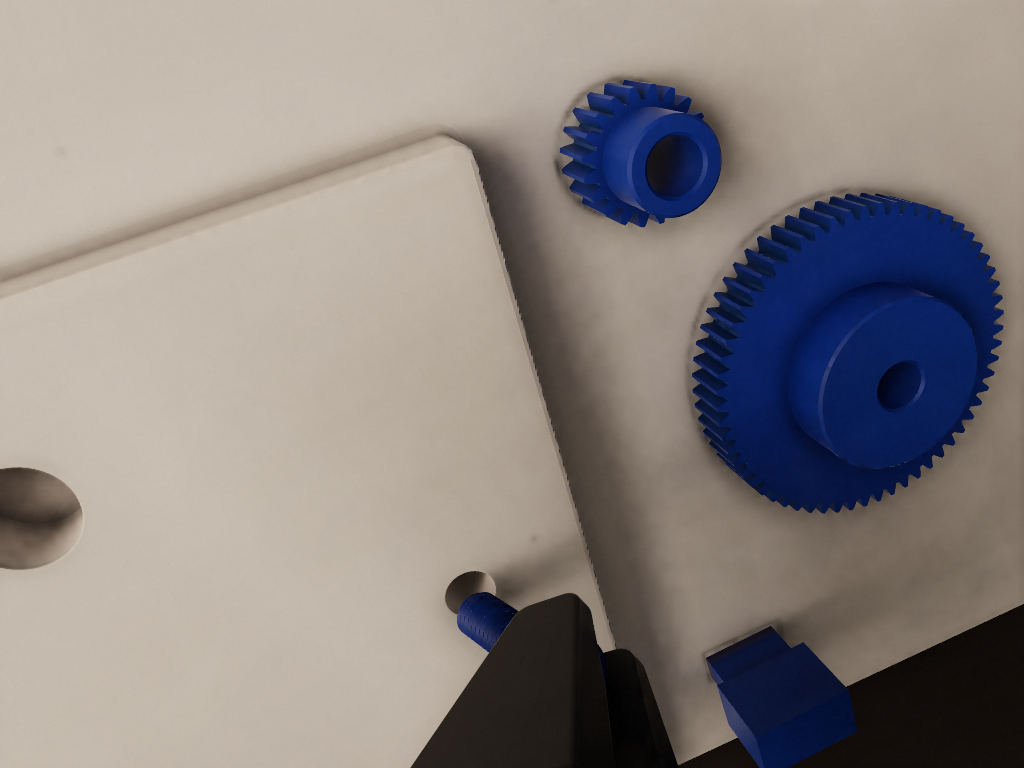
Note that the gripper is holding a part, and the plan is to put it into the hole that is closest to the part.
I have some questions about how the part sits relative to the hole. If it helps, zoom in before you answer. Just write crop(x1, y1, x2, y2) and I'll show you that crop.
crop(410, 520, 560, 670)
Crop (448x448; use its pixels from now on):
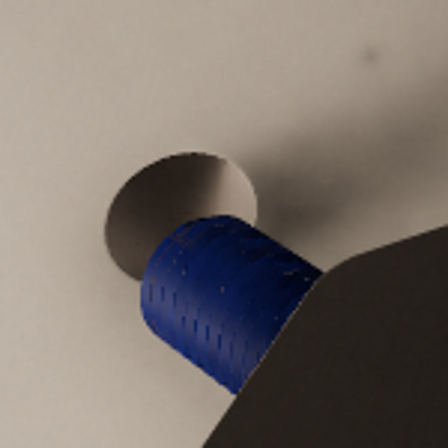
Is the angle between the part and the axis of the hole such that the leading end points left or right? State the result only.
Left
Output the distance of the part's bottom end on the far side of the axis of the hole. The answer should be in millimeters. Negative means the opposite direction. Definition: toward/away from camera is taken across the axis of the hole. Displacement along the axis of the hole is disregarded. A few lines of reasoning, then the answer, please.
Leading end at (202, 279), hole at (181, 221)
Gap along the axis ≈ 5.1 mm
Pushed straight in, it lands at (180, 230)
Its miss has a component of 7.3 px to the far side
Scale that way ≈ 13.78 px/mm
Offset = 7.3 / 13.78 = 0.5 mm
=> 0.5
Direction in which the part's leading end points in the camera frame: [-0.53, -0.14, 0.84]
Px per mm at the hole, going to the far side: 13.8
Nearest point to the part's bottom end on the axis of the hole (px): (203, 270)
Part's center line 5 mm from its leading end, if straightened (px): (224, 330)
